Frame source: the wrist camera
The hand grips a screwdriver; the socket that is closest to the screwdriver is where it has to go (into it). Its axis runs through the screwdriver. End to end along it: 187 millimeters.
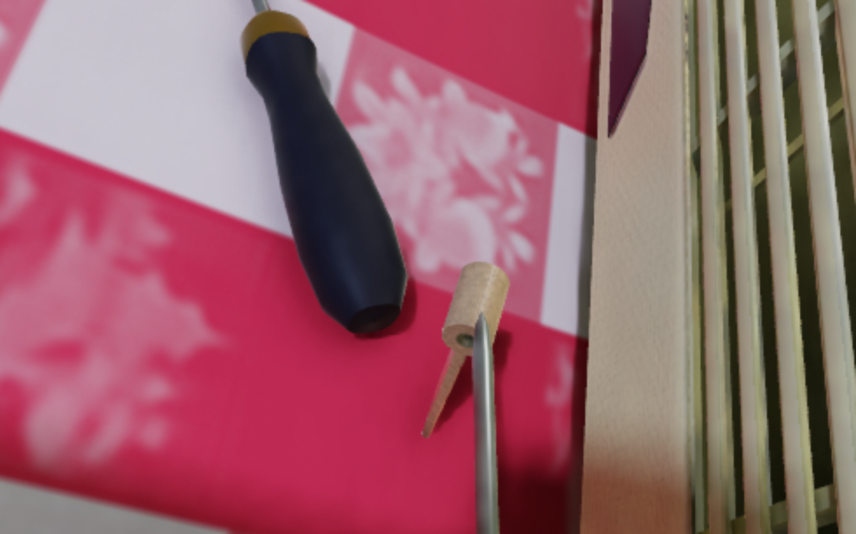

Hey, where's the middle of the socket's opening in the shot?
(466,340)
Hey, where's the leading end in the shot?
(481,312)
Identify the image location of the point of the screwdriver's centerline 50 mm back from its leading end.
(487,512)
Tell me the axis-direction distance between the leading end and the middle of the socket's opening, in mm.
0 mm
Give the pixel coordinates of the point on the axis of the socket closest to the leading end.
(466,341)
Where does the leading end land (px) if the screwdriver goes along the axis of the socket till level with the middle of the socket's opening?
(481,311)
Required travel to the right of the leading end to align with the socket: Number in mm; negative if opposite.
-1
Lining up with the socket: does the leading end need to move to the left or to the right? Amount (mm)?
Left, 1 mm
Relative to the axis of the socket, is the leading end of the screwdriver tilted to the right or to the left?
Left
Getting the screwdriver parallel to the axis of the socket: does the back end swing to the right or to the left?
Left
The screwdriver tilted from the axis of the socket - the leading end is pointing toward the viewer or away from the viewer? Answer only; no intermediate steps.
Away
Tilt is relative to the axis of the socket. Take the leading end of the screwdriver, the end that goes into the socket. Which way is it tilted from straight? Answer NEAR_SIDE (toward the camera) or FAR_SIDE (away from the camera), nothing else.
FAR_SIDE
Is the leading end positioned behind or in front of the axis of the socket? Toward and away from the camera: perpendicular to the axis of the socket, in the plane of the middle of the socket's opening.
In front
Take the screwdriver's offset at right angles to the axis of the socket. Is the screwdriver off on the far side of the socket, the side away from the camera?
No
